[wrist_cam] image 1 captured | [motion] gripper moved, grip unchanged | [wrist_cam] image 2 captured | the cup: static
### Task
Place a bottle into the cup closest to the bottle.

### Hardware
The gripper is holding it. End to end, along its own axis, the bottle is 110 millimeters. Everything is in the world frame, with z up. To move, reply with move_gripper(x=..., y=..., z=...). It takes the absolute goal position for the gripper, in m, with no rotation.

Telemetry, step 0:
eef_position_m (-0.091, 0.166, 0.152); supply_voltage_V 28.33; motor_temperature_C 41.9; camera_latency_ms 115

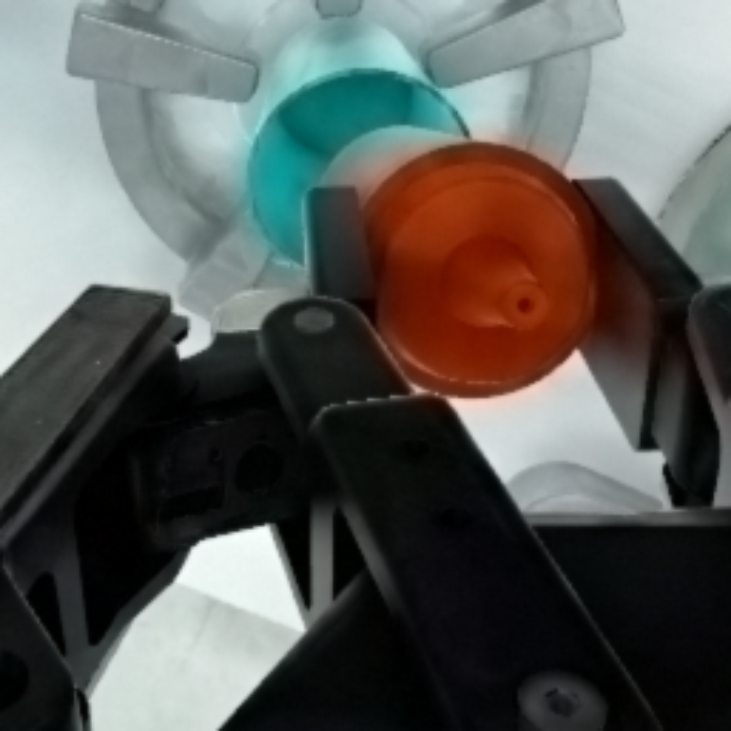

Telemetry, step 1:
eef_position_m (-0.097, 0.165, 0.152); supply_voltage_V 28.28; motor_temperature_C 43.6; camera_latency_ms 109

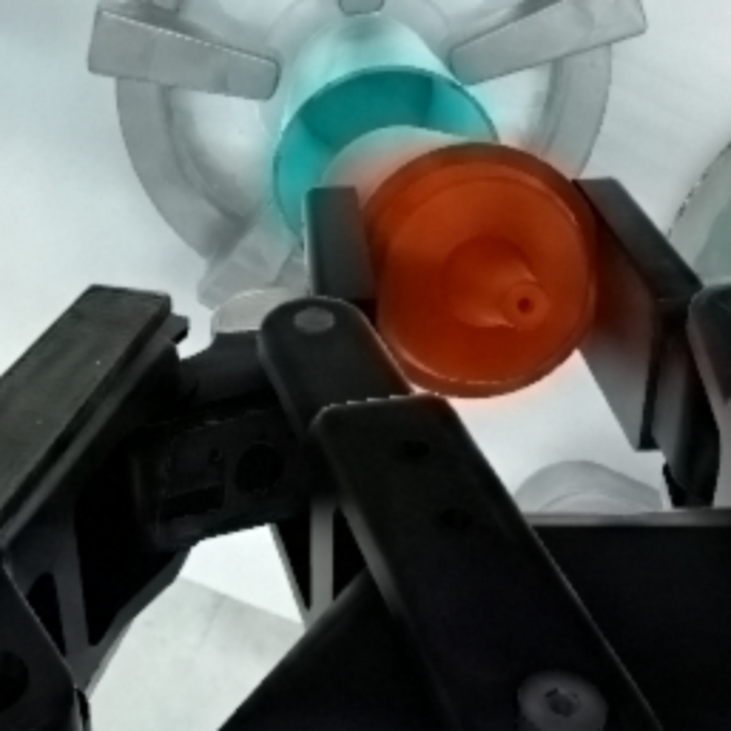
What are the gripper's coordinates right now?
(-0.097, 0.165, 0.152)
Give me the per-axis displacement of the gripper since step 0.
(-0.006, -0.001, 0.000)
